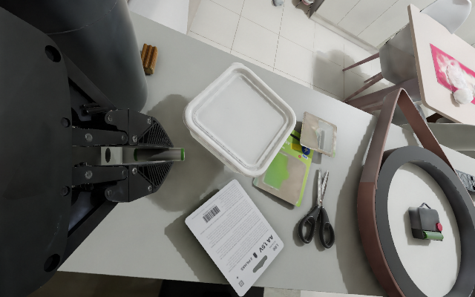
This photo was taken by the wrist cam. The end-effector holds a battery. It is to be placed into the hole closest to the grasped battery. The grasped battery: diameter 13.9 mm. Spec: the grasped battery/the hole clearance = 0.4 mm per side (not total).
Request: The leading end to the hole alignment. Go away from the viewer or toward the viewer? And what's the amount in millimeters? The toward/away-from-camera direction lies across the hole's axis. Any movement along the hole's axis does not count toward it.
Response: Can't tell exactly from this view: probably between 14 mm toward and 2 mm toward. I'd look again from closer, or from another side.

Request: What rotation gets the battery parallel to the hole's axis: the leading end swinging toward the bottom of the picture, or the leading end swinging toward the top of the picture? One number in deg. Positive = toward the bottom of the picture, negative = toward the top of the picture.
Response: 0

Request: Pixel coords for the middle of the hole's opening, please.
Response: (108, 155)

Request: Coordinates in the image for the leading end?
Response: (134, 154)

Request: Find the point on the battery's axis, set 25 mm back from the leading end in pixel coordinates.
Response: (160, 154)

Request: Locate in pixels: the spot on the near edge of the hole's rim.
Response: (105, 155)

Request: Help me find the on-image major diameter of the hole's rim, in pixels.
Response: 15

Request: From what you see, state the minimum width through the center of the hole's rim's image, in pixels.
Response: 5

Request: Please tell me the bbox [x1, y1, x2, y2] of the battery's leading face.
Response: [132, 148, 136, 161]

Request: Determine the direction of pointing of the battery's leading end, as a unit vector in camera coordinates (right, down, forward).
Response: [-0.97, 0.00, -0.26]

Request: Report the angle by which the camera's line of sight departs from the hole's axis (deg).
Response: 73

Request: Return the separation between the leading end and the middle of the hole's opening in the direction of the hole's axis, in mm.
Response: 22
